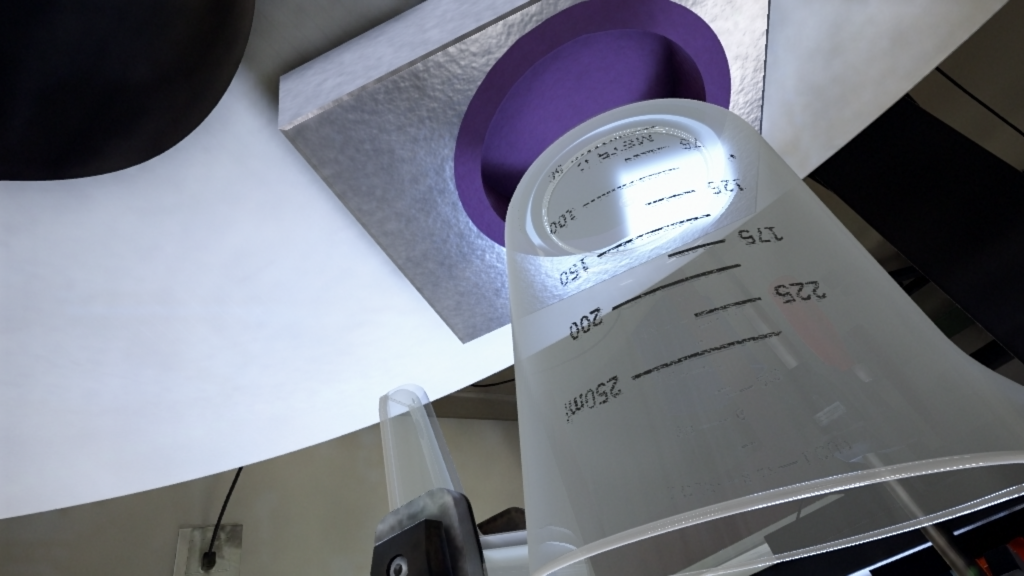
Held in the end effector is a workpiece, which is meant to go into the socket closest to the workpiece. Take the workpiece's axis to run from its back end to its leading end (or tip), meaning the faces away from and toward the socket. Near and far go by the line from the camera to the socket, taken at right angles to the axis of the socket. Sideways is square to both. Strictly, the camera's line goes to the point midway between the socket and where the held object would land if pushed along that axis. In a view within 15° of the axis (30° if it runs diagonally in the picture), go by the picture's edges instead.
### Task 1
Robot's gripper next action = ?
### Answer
Tilt the workpiece's back end 8.6° right, pivoting on its leading end. Move the workpiece 6 mm to the far side. Then slide it straight in.
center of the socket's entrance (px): (594, 152)
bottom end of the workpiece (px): (626, 198)
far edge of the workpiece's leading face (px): (663, 254)
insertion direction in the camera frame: [-0.27, -0.73, 0.63]
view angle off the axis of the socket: 41.8°
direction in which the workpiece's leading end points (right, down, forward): [-0.15, -0.79, 0.59]
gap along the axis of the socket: 29 mm
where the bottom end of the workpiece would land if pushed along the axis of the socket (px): (587, 141)
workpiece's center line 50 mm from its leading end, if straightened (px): (726, 346)
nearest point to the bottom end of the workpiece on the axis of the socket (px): (633, 209)
